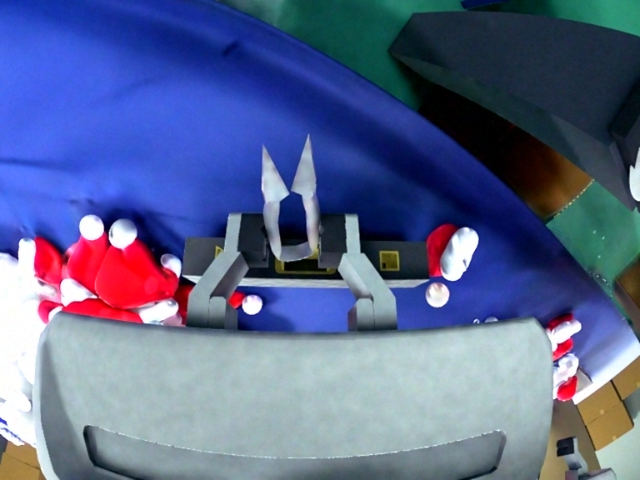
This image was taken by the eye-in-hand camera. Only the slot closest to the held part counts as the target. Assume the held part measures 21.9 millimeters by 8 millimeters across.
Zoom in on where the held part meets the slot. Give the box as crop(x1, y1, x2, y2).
crop(240, 190, 370, 320)
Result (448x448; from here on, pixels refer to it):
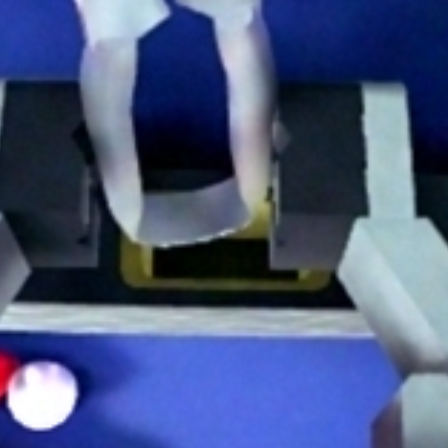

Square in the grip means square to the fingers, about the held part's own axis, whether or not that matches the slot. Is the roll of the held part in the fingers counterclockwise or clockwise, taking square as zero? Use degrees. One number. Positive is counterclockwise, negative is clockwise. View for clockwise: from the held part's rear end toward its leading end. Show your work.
Across its leading end, its midline runs from (158, 223) to (223, 212)
Square in the fingers, that would run from (157, 217) to (224, 218)
So it's rolled about 11° counterclockwise
So: 11

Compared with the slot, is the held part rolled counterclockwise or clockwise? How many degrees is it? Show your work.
Across its leading end, its midline runs from (158, 223) to (223, 212)
Matched to the slot, that would run from (157, 217) to (224, 218)
So it's rolled about 11° counterclockwise
So: Counterclockwise, 11°

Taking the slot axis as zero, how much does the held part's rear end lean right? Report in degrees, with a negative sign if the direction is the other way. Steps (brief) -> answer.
Leading end at (190, 218)
50 mm back along its center line: (180, 95)
If it were straight, that would be at (180, 100)
The difference has a component of 0.8 px left
At about 9.14 px/mm, that's 0.8 / 9.14 = 0.1 mm
Its rear end leans asin(0.1 / 50) = 0° that way
So: 0
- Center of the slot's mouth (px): (226, 240)
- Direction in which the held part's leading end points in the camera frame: [-0.05, 0.31, 0.95]

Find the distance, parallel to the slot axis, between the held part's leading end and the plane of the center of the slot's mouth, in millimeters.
Hard to tell from nearly end-on: probably 0 to 11 mm. A look from the side would help.
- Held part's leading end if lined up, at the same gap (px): (227, 236)
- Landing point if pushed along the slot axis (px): (191, 221)
